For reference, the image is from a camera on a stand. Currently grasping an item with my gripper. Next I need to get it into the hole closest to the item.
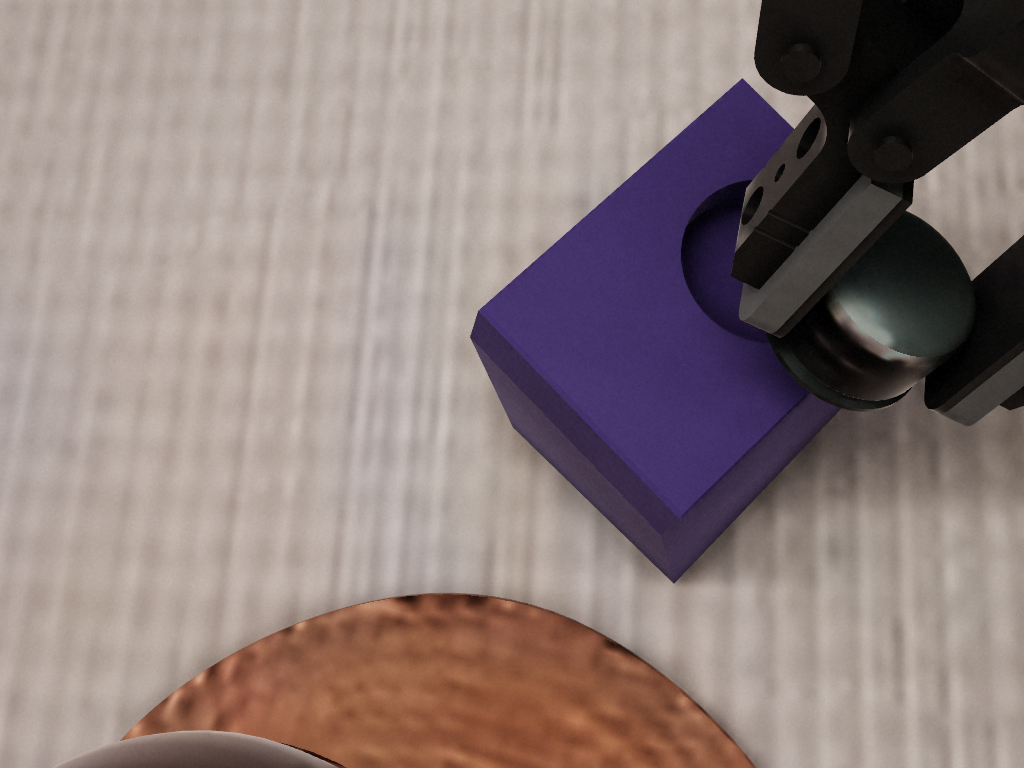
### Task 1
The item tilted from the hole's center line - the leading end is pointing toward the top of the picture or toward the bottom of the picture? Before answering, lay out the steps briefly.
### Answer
Leading end at (840, 330)
10 mm back along its center line: (874, 301)
If it were straight, that would be at (861, 311)
The difference has a component of 12.1 px toward the top of the picture
At about 5.97 px/mm, that's 12.1 / 5.97 = 2.0 mm
Its rear end leans asin(2.0 / 10) = 12° that way, so its leading end points toward the bottom of the picture
=> down
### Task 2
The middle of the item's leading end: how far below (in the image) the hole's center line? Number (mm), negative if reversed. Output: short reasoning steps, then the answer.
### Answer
Leading end at (840, 330), hole at (765, 260)
Gap along the axis ≈ 13.2 mm
Pushed straight in, it lands at (816, 352)
Its miss has a component of 90.9 px toward the bottom of the picture
Scale that way ≈ 5.45 px/mm
Offset = 90.9 / 5.45 = 16.7 mm
=> 16.7
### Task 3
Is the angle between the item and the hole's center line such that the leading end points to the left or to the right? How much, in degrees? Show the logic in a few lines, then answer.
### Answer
Leading end at (840, 330)
10 mm back along its center line: (874, 301)
If it were straight, that would be at (861, 311)
The difference has a component of 15.4 px to the right
At about 6.07 px/mm, that's 15.4 / 6.07 = 2.5 mm
Its rear end leans asin(2.5 / 10) = 14° that way, so its leading end points to the left
=> left, 14 degrees
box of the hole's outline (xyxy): [681, 179, 849, 343]
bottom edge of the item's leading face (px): (856, 411)
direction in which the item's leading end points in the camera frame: [-0.36, 0.44, 0.82]
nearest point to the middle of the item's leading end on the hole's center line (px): (787, 233)
